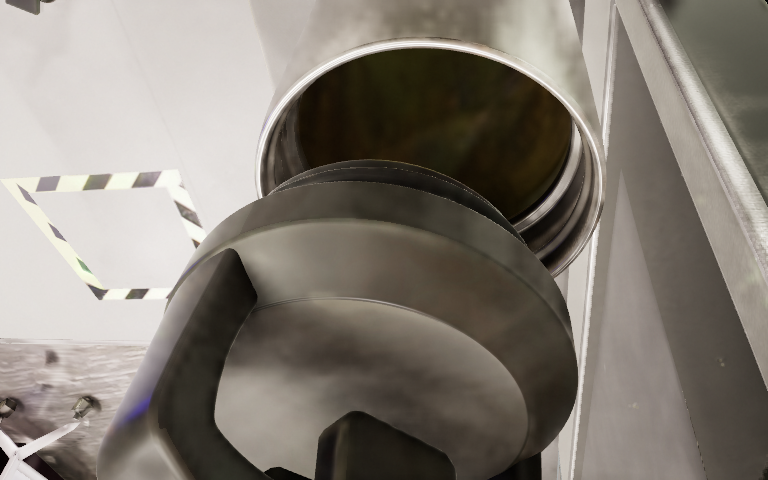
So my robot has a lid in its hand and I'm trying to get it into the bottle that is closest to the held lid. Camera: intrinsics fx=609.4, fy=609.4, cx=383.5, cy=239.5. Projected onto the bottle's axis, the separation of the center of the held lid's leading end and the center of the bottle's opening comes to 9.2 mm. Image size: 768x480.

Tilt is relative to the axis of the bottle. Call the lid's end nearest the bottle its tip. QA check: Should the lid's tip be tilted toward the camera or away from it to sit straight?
The tip should be tilted 6° toward the camera.
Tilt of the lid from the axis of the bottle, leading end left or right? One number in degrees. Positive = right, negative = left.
1
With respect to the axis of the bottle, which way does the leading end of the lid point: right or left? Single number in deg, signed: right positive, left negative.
1
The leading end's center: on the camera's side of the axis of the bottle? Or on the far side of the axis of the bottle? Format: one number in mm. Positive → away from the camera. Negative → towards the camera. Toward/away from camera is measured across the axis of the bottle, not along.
15.0
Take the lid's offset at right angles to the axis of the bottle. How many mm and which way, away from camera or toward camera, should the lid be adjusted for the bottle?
15.0 mm toward the camera.
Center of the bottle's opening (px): (424, 202)
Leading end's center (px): (383, 277)
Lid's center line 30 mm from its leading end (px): (363, 388)
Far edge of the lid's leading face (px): (374, 368)
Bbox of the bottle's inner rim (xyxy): [263, 49, 596, 306]
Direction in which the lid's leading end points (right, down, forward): [0.12, -0.62, 0.77]
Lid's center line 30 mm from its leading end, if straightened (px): (365, 397)
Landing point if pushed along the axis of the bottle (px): (388, 248)
